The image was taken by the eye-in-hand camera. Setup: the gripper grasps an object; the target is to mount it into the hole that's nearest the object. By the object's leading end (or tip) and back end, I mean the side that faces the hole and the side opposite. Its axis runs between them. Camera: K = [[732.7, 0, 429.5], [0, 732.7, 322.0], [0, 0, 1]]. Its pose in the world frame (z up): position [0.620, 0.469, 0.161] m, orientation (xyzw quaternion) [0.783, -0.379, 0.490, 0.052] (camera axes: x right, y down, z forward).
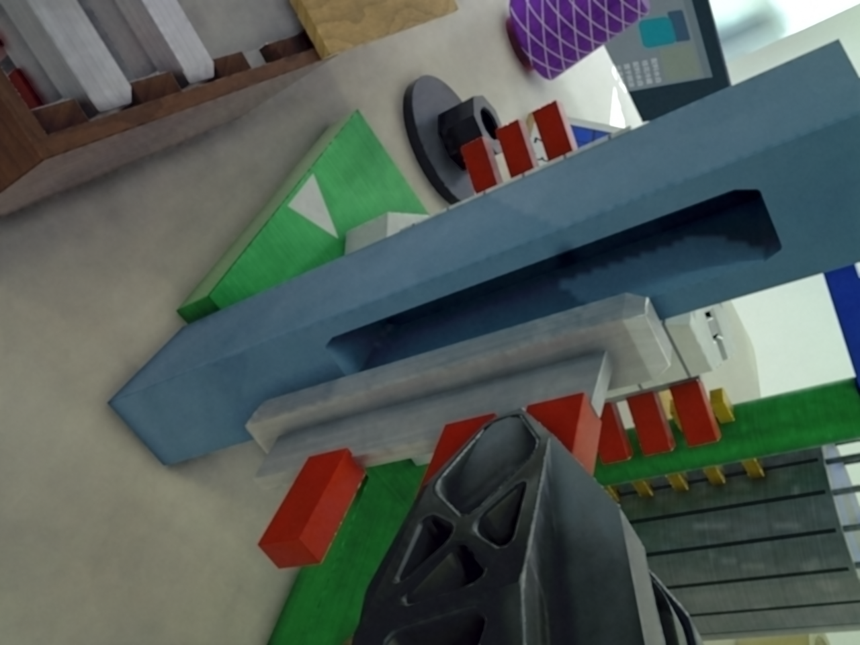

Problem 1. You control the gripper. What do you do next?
Move the object 8.2 mm to the right and 16.4 mm nearer to the camera. Then slide it straight in.

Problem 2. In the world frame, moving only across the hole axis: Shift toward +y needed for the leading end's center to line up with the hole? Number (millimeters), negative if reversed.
4.7

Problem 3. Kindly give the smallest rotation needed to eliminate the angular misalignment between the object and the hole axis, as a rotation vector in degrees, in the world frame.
[0, 0, -1]

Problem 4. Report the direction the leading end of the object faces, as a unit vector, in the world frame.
[0.99, -0.10, 0.00]

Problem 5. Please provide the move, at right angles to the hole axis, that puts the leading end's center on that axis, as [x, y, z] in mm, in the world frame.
[0.6, 4.7, 17.7]

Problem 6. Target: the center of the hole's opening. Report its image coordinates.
[518, 304]

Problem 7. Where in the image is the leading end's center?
[435, 379]

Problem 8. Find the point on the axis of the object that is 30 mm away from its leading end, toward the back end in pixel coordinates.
[376, 508]

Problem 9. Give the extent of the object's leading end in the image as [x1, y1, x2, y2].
[254, 285, 675, 445]

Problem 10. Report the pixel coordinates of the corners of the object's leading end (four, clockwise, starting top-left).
[254, 403], [645, 285], [675, 348], [288, 445]

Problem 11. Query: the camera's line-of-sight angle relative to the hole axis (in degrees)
35°

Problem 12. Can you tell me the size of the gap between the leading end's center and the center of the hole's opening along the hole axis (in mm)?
7.9 mm

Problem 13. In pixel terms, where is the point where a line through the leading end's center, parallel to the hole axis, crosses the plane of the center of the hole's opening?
[447, 353]

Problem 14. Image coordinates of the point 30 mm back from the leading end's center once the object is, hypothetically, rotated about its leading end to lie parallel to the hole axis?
[375, 506]

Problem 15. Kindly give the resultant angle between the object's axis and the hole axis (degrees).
1°
